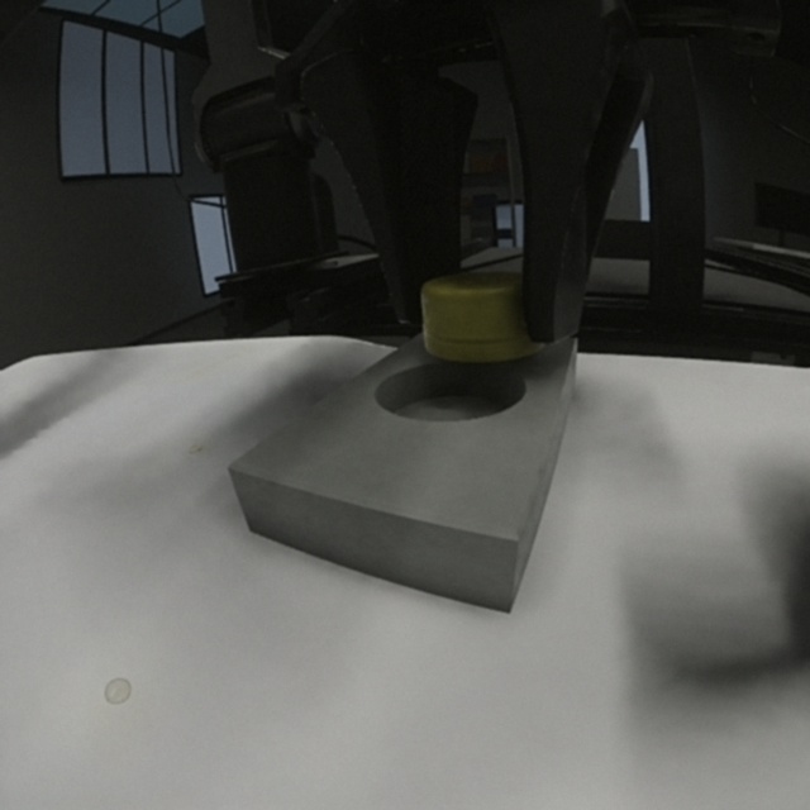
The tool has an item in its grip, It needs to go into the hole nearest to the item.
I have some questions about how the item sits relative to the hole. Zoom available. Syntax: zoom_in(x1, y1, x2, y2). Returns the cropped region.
zoom_in(250, 200, 640, 590)
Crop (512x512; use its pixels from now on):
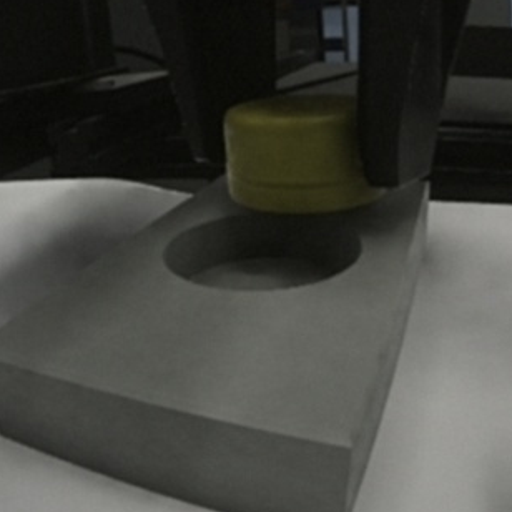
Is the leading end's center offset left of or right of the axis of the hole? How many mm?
right, 8.9 mm
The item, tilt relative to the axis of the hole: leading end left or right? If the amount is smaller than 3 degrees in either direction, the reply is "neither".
neither
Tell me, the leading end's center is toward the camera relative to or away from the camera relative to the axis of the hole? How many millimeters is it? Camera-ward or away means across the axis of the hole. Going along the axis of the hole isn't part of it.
away, 17.3 mm
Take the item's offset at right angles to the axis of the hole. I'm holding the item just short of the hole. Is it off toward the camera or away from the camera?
It's off away from the camera.
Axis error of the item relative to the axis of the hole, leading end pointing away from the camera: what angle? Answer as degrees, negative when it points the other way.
1
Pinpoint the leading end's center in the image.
(308, 186)
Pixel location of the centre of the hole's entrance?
(262, 245)
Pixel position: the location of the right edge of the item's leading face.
(386, 182)
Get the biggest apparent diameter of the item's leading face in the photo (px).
157 px
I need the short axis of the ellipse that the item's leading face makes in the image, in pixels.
48 px
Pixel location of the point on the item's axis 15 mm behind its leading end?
(303, 111)
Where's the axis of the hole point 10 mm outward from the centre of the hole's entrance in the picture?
(259, 189)
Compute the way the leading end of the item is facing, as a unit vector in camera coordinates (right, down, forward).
[0.12, 0.90, 0.42]
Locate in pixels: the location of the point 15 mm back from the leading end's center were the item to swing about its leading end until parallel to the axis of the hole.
(305, 111)
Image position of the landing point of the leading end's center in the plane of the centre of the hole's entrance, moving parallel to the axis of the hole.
(308, 211)
